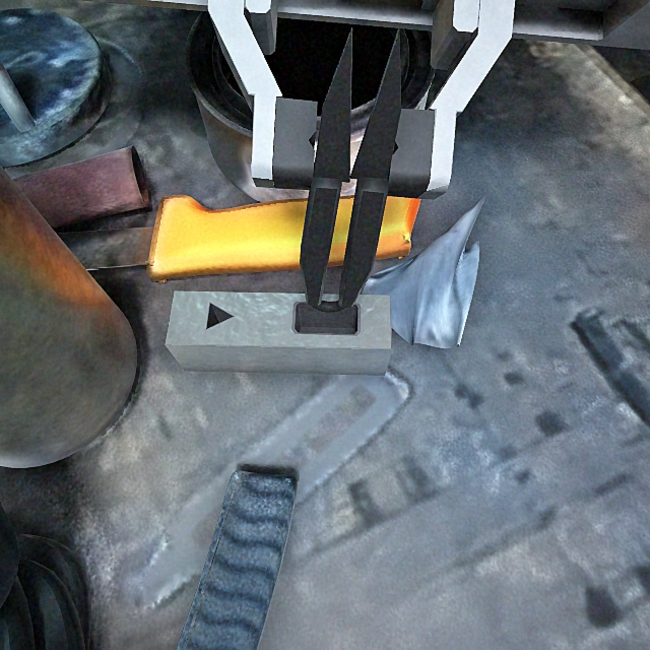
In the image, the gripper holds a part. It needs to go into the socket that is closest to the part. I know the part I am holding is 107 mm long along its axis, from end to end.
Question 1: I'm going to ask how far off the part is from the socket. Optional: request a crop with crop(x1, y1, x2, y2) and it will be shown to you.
crop(230, 180, 440, 390)
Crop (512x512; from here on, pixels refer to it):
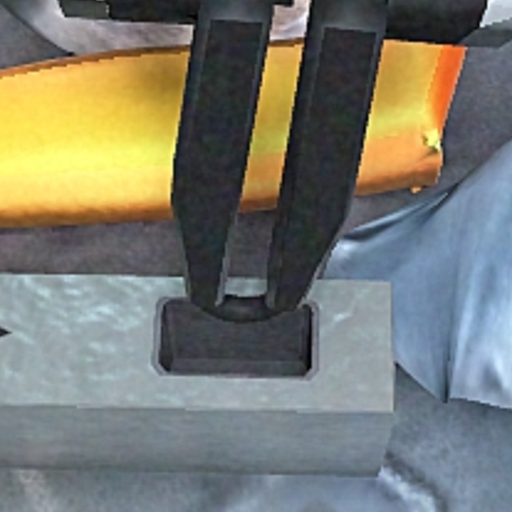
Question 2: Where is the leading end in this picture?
[239, 315]
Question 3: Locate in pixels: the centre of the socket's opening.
[236, 337]
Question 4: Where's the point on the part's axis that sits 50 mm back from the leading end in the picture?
[274, 113]
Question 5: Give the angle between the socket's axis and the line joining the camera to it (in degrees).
26°
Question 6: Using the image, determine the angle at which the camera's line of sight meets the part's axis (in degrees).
27°
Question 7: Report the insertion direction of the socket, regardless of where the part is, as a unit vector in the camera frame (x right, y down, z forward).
[0.01, 0.42, 0.91]
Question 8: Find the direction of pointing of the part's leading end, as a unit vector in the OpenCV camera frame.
[-0.07, 0.42, 0.90]
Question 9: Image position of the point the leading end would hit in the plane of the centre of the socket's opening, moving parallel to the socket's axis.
[239, 324]
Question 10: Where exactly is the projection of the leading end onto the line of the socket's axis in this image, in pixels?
[236, 329]
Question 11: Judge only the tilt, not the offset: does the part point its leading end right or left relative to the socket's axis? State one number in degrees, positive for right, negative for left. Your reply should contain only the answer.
-5
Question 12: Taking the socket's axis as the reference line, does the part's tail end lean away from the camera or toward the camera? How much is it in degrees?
0°
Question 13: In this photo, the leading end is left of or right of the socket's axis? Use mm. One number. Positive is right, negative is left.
0.6
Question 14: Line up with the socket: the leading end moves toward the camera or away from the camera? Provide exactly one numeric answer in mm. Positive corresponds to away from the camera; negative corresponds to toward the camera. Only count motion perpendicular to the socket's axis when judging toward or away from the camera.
-2.2
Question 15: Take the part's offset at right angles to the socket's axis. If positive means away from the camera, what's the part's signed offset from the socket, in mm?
+2.2 mm
